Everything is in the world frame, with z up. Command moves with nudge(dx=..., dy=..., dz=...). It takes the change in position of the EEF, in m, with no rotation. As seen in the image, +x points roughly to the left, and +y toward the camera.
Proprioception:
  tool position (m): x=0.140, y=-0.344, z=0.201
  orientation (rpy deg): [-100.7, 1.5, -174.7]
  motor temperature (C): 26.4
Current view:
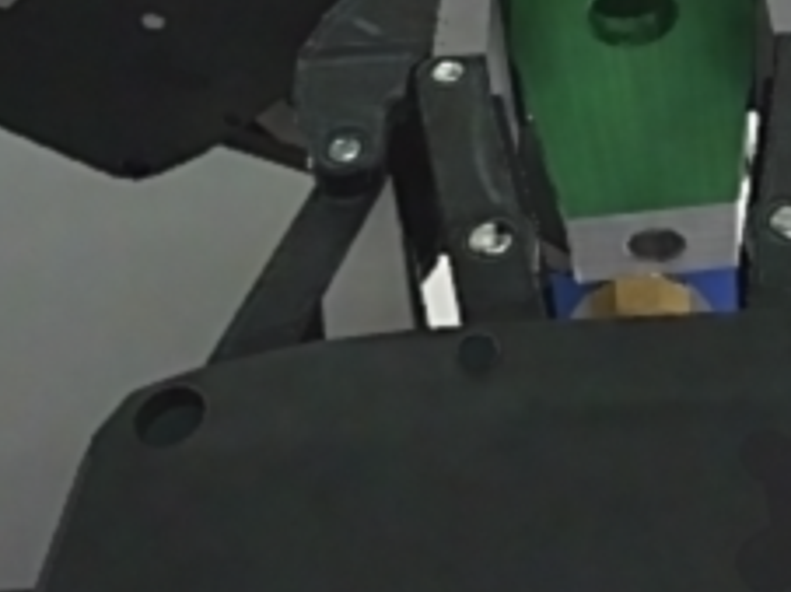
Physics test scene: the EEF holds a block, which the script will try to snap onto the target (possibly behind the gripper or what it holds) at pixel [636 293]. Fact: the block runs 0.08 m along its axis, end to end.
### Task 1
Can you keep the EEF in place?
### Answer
nudge(dx=0.000, dy=0.000, dz=0.000)
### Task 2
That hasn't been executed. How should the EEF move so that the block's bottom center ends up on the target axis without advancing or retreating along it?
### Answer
nudge(dx=0.005, dy=-0.003, dz=0.000)
